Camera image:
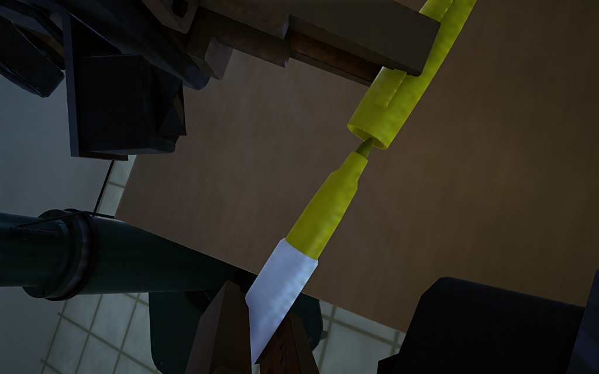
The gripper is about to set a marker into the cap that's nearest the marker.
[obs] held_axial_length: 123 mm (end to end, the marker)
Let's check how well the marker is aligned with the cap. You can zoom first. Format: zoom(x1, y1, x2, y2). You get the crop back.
zoom(300, 100, 420, 220)
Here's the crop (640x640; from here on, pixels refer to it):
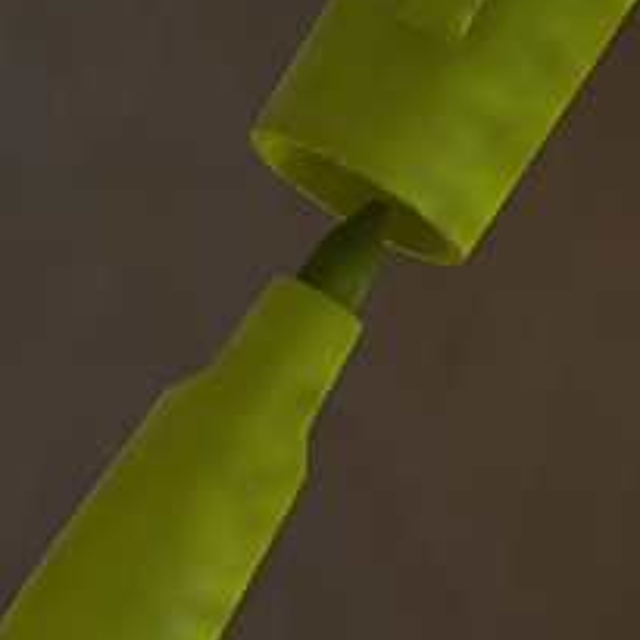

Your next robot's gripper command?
Shift the marker 3.5 mm farther from the camera. Then slide it straight in.
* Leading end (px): [381, 203]
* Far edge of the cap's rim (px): [344, 217]
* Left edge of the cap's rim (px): [262, 143]
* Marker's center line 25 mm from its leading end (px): [120, 615]
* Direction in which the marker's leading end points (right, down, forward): [0.54, -0.84, 0.02]

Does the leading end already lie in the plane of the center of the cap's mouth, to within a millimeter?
Yes
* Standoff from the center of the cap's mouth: 0.2 mm
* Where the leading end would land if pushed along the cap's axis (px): [383, 200]
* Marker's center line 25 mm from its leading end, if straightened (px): [121, 615]
